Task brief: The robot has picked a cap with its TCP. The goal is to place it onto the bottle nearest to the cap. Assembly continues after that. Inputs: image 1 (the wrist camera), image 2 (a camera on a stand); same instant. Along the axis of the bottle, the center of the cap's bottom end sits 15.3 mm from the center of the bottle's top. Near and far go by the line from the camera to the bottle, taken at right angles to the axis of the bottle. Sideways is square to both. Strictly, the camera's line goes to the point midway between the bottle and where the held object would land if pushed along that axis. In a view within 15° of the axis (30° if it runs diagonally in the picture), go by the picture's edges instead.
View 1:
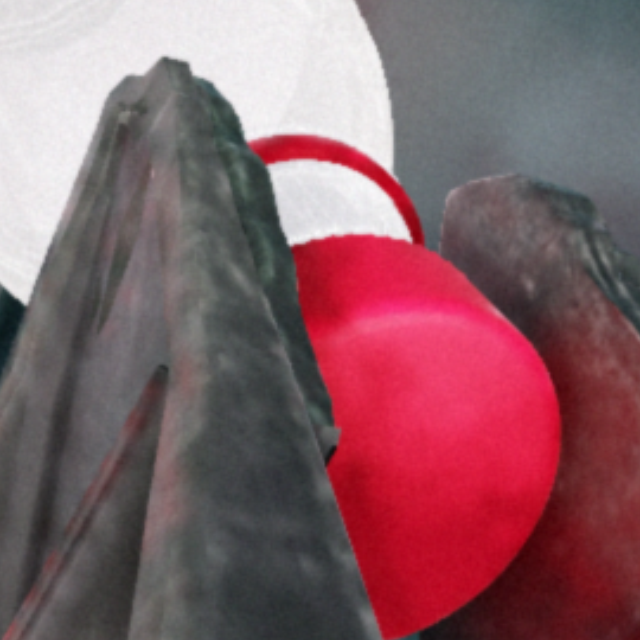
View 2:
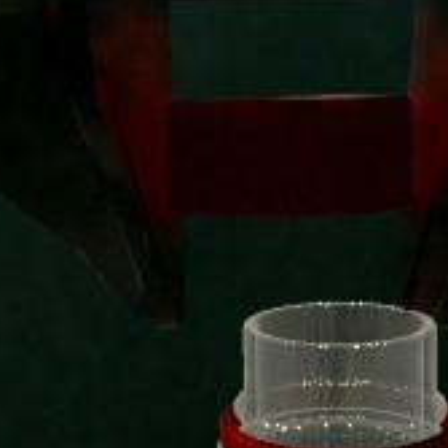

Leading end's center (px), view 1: [330, 404]
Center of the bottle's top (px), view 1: [327, 344]
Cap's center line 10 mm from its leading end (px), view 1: [375, 463]
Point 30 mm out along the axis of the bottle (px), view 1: [457, 517]
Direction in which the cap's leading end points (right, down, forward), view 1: [-0.38, -0.33, 0.86]
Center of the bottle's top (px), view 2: [338, 321]
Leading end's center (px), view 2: [289, 203]
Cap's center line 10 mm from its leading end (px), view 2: [288, 124]
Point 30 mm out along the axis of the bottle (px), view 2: [336, 85]
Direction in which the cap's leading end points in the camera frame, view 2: [0.03, 0.99, 0.14]
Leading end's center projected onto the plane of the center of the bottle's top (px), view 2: [291, 321]
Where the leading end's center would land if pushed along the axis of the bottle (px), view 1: [274, 324]
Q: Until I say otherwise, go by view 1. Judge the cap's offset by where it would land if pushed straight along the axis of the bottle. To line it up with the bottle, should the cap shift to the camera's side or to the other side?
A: the other side
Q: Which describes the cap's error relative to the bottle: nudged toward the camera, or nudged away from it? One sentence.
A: It's nudged toward the camera.
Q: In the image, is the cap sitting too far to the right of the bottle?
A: No
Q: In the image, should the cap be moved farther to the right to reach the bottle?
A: Yes
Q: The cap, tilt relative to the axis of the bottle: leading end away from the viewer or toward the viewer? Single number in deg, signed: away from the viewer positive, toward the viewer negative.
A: 0.7
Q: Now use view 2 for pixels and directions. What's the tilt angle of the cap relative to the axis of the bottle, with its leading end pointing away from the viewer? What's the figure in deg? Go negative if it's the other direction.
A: -1.3
